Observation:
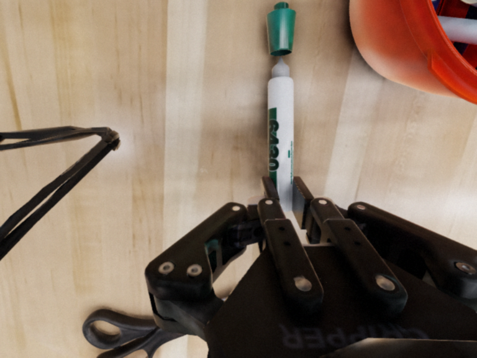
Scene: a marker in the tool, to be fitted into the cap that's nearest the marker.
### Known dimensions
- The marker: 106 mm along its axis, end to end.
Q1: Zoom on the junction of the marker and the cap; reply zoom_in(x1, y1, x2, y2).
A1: zoom_in(230, 40, 330, 140)
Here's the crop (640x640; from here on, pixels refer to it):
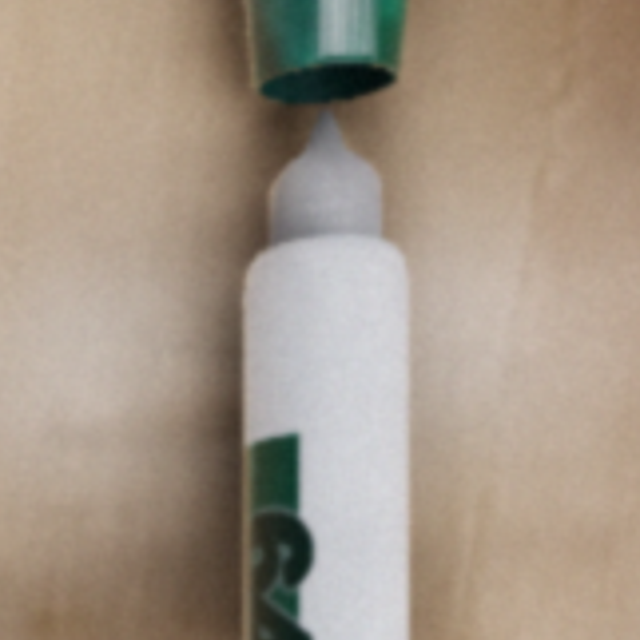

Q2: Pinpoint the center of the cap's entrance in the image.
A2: [326, 84]

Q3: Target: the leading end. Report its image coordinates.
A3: [325, 112]

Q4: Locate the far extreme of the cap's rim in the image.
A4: [326, 102]

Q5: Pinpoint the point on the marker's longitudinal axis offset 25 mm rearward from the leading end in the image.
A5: [325, 355]

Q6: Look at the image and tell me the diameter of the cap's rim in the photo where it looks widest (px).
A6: 137

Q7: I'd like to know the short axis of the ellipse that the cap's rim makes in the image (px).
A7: 38

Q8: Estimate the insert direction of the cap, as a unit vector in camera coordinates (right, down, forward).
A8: [-0.04, -0.97, -0.25]

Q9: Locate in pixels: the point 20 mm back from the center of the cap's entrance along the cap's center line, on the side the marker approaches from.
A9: [324, 288]

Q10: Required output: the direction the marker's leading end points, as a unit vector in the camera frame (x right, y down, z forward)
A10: [-0.02, -0.99, -0.11]

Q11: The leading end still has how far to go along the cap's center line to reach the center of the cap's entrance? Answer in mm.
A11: 2.3 mm

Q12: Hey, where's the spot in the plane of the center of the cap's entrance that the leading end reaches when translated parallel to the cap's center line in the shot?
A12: [325, 89]

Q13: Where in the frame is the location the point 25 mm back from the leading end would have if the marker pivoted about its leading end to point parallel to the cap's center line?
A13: [323, 361]

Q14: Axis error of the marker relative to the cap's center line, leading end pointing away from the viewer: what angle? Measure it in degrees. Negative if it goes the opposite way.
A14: 8.0

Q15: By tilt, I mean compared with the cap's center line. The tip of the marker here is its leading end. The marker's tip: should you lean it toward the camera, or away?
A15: toward

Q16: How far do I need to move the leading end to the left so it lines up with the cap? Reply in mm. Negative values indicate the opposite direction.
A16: -0.1
